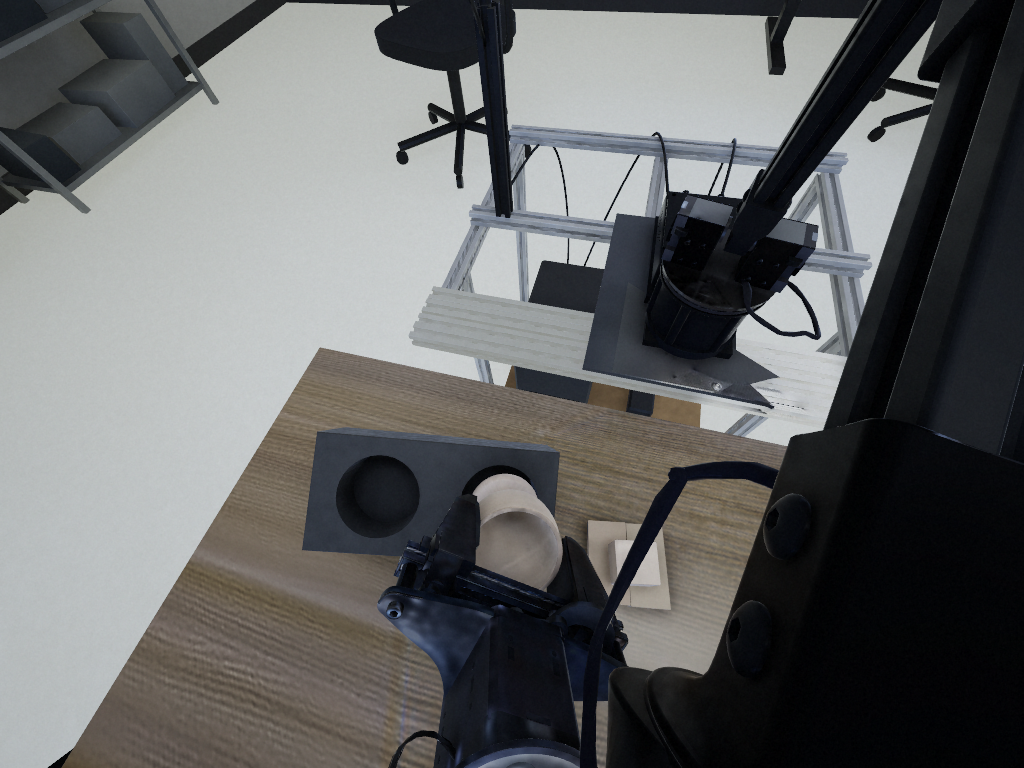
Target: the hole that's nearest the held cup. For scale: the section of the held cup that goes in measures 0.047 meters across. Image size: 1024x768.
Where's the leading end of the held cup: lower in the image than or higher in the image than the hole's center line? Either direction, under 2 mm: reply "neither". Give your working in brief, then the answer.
Leading end at (503, 506), hole at (499, 505)
Gap along the axis ≈ 13.6 mm
Pushed straight in, it lands at (502, 501)
Its miss has a component of 4.1 px toward the top of the picture
Scale that way ≈ 1.55 px/mm
Offset = 4.1 / 1.55 = 2.6 mm
Answer: Higher
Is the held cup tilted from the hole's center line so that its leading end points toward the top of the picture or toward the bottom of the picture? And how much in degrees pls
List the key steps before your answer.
Leading end at (503, 506)
50 mm back along its center line: (512, 547)
If it were straight, that would be at (509, 533)
The difference has a component of 14.5 px toward the bottom of the picture
At about 2.08 px/mm, that's 14.5 / 2.08 = 7.0 mm
Its rear end leans asin(7.0 / 50) = 8° that way, so its leading end points toward the top of the picture
Answer: Up, 8°
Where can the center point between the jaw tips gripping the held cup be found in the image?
(512, 532)
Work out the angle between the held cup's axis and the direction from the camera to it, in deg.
23°
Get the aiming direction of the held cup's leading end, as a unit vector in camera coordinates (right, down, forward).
[-0.11, -0.08, 0.99]
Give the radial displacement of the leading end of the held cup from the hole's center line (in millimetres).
3.2 mm
